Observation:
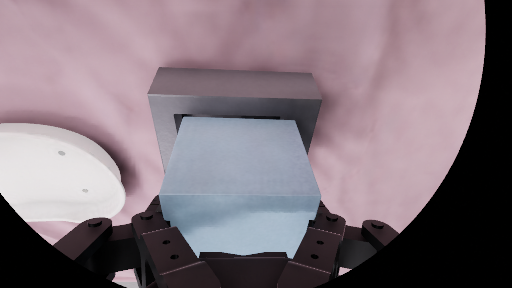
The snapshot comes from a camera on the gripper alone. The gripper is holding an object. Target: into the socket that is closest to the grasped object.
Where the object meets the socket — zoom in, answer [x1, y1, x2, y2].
[130, 50, 350, 270]
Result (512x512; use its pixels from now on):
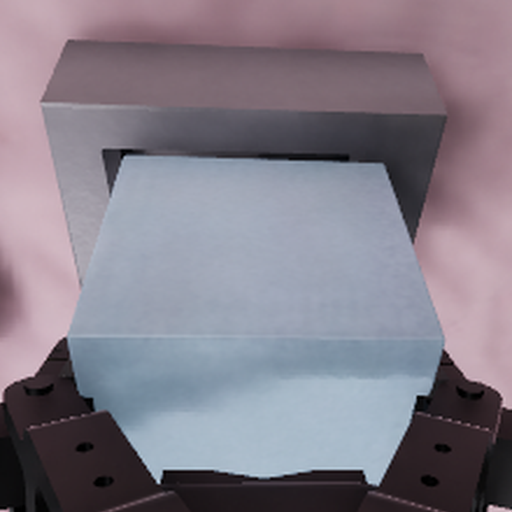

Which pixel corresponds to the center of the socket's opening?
(234, 247)

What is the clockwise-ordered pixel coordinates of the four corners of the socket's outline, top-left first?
(100, 148), (365, 155), (336, 322), (127, 321)

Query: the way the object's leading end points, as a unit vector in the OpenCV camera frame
[-0.06, -0.56, 0.83]

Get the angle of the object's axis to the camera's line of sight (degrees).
38°

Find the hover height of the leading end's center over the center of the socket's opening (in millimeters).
6 mm

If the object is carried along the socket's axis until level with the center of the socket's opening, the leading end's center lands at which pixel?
(251, 247)

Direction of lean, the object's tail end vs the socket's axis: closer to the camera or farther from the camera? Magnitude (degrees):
closer, 8°

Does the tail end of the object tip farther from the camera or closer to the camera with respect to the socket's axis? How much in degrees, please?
closer, 8°

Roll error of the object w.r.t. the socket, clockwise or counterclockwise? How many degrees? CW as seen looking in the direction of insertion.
clockwise, 1°
